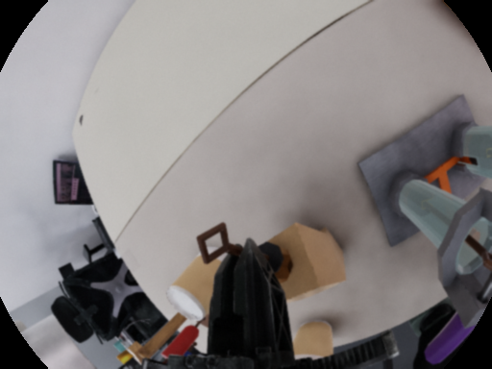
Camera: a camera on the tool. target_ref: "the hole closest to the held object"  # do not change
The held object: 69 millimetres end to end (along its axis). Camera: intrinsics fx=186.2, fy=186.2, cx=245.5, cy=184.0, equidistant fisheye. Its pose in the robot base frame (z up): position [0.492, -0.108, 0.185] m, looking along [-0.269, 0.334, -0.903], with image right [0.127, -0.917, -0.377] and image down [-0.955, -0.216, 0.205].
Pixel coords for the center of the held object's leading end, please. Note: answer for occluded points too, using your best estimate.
(267, 259)
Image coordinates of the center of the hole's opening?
(275, 265)
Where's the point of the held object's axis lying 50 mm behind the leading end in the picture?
(224, 246)
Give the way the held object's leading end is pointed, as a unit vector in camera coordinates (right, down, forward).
[0.54, 0.45, 0.71]
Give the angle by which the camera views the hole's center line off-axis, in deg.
38 deg
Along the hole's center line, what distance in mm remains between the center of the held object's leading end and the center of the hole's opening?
7.7 mm
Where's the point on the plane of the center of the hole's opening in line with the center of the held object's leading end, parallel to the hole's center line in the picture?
(274, 259)
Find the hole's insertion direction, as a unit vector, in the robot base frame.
[-0.40, -0.54, -0.74]
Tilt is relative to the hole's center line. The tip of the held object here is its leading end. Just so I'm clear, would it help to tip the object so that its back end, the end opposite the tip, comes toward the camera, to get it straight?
No
